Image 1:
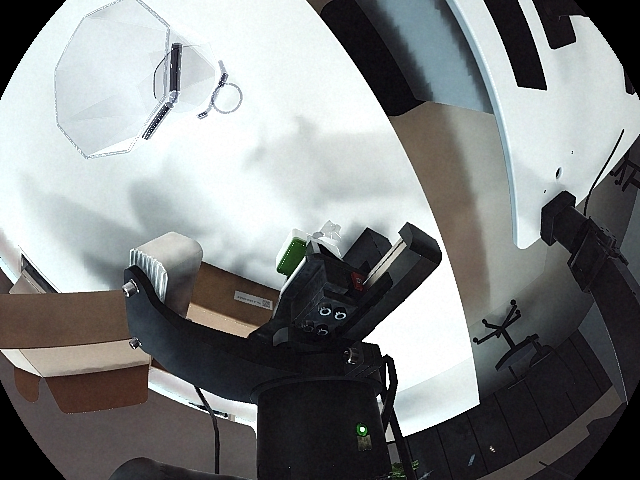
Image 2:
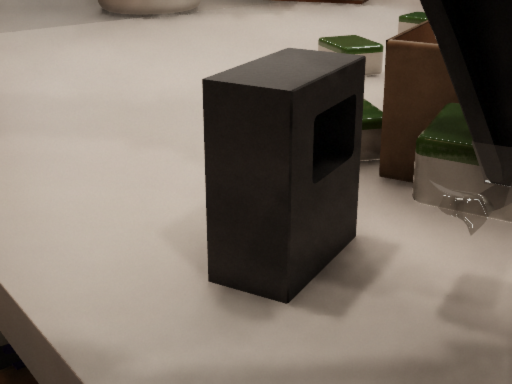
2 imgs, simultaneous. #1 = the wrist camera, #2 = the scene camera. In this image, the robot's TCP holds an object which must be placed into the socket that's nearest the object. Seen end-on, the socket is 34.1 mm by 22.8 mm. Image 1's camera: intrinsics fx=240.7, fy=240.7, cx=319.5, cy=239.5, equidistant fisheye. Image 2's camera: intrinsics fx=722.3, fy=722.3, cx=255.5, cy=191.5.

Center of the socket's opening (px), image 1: (358, 280)
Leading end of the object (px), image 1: (331, 268)
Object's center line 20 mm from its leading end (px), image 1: (310, 260)
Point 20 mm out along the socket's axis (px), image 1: (340, 273)
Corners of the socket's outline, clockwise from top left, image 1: (366, 259), (373, 275), (350, 300), (345, 283)
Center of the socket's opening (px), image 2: (335, 137)
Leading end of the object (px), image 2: (428, 149)
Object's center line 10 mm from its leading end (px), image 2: (460, 155)
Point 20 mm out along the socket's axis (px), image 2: (393, 147)
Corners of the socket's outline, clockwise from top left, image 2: (314, 117), (356, 92), (353, 155), (312, 186)
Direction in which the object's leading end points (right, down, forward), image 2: [-0.88, -0.20, 0.44]
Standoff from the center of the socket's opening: 31.6 mm
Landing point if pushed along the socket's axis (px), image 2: (333, 134)
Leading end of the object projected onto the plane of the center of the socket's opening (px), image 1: (359, 280)
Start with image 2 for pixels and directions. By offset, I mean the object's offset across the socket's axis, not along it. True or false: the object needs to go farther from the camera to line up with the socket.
True
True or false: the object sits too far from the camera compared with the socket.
False
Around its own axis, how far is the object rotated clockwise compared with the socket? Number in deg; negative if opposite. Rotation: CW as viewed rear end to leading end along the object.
-6
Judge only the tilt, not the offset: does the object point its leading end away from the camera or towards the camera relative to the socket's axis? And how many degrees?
1° towards
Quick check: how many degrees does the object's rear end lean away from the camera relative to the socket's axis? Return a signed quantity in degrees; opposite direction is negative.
1
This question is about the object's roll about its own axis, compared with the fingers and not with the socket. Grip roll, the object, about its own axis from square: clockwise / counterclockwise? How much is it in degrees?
7° counterclockwise
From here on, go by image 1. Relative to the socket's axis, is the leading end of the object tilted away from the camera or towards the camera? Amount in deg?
1° towards
